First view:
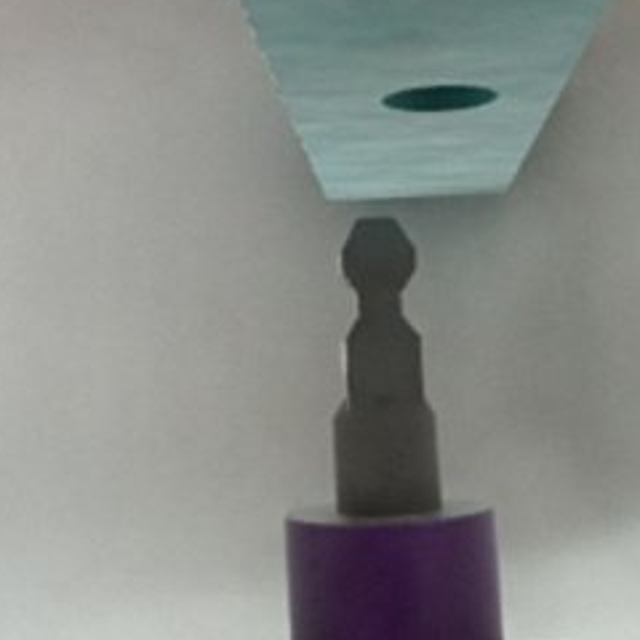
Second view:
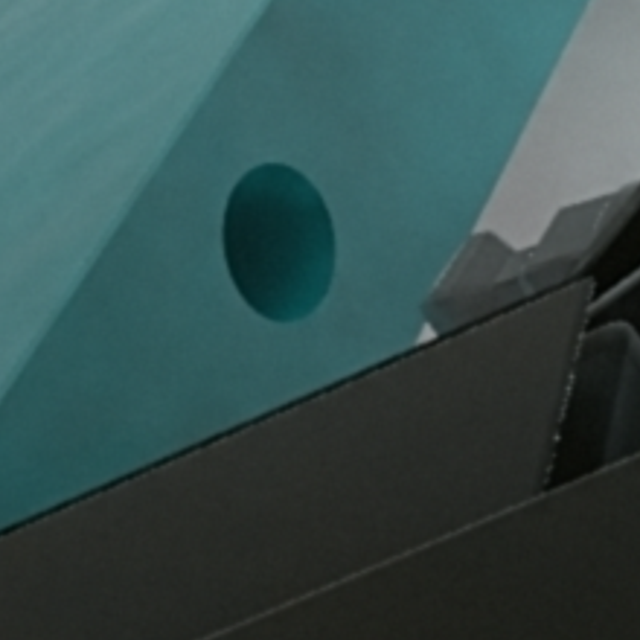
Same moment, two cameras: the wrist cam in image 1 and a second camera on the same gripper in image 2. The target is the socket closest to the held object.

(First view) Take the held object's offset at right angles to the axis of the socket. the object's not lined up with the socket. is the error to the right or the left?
to the left
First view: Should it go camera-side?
No.
